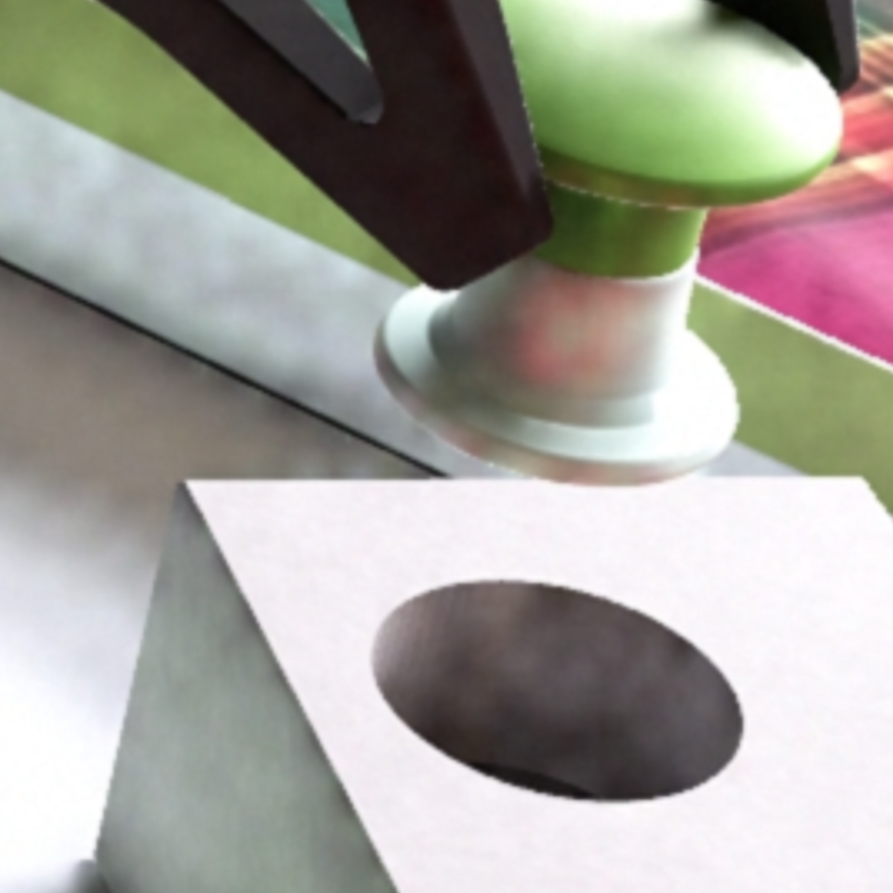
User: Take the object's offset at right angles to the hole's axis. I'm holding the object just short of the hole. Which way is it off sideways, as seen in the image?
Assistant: Left.

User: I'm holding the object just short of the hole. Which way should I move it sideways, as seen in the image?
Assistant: Right.

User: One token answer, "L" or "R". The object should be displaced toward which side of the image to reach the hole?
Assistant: R

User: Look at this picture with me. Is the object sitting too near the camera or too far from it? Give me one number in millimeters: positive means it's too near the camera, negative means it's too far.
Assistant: +5.2 mm

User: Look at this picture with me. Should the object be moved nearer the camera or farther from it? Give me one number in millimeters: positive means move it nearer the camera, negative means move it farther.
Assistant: -5.2 mm

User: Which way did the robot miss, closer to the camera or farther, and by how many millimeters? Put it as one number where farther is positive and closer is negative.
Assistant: -5.2 mm
